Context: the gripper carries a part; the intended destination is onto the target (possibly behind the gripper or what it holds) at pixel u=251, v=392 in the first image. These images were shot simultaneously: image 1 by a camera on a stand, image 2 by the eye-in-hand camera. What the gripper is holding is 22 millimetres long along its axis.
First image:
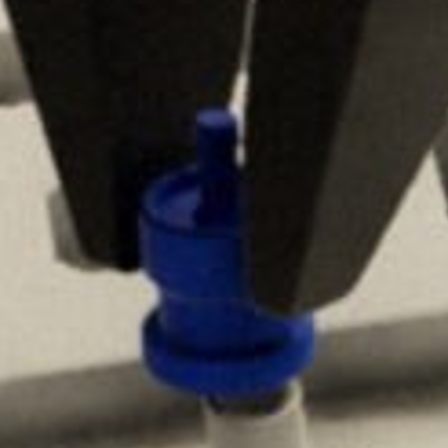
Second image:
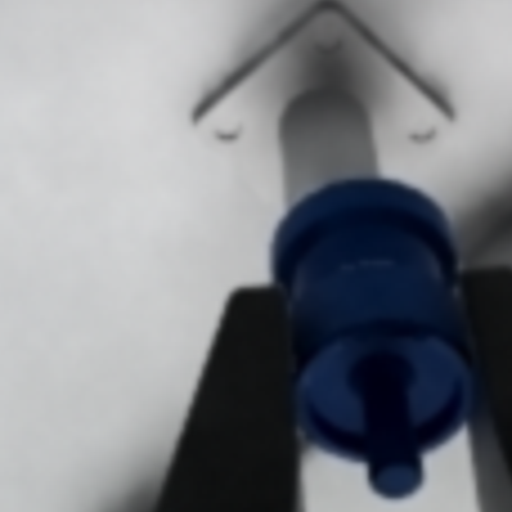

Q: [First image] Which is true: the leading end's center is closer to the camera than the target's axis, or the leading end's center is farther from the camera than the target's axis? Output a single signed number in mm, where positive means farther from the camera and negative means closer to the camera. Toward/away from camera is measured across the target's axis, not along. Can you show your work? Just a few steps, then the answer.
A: The first image: leading end at (229, 355), target at (251, 392)
The second image: leading end at (362, 248), target at (337, 226)
Let g be the gap along the axis, d the offset away from the first image's camera, and s the offset to the right in the first image
s ≈ -1.4 mm
In the first image it looks 3.3 mm out along the axis: 0.81 g + 0.59 d = 3.3
In the second image it looks 1.7 mm across the axis (right is positive): 0.59 d - 0.81 s = 1.7
Solving: g = 3.4 mm, d = 1.0 mm
Answer: 1.0
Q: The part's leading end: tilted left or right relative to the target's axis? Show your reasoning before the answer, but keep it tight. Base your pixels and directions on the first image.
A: Leading end at (229, 355)
20 mm back along its center line: (216, 141)
If it were straight, that would be at (200, 154)
The difference has a component of 18.0 px right
At about 12.5 px/mm, that's 18.0 / 12.5 = 1.4 mm
Its tail end leans asin(1.4 / 20) = 4° that way, so its leading end points left
Answer: left
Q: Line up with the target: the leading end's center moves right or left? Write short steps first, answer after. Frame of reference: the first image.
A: Leading end at (229, 355), target at (251, 392)
Gap along the axis ≈ 3.4 mm
Pushed straight on, it lands at (234, 387)
Its miss has a component of 16.1 px left
Scale that way ≈ 11.89 px/mm
Offset = 16.1 / 11.89 = 1.4 mm
Answer: right
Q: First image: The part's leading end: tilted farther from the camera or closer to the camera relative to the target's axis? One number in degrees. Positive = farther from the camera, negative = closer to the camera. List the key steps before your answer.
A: Leading end at (229, 355)
20 mm back along its center line: (216, 141)
If it were straight, that would be at (200, 154)
The difference has a component of 12.5 px farther from the camera
At about 6.47 px/mm, that's 12.5 / 6.47 = 1.9 mm
Its tail end leans asin(1.9 / 20) = 5° that way, so its leading end points closer to the camera
Answer: -5
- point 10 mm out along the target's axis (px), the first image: (237, 295)
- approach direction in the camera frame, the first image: [0.02, 0.83, 0.56]
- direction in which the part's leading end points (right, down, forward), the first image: [-0.03, 0.89, 0.46]
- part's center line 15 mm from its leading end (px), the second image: (384, 398)
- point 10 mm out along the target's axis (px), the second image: (348, 304)
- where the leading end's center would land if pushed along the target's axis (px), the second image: (358, 223)
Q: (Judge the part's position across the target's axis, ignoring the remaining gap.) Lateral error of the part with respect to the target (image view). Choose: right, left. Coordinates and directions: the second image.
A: Right
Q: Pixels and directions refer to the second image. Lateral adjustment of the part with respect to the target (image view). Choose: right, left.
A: Left
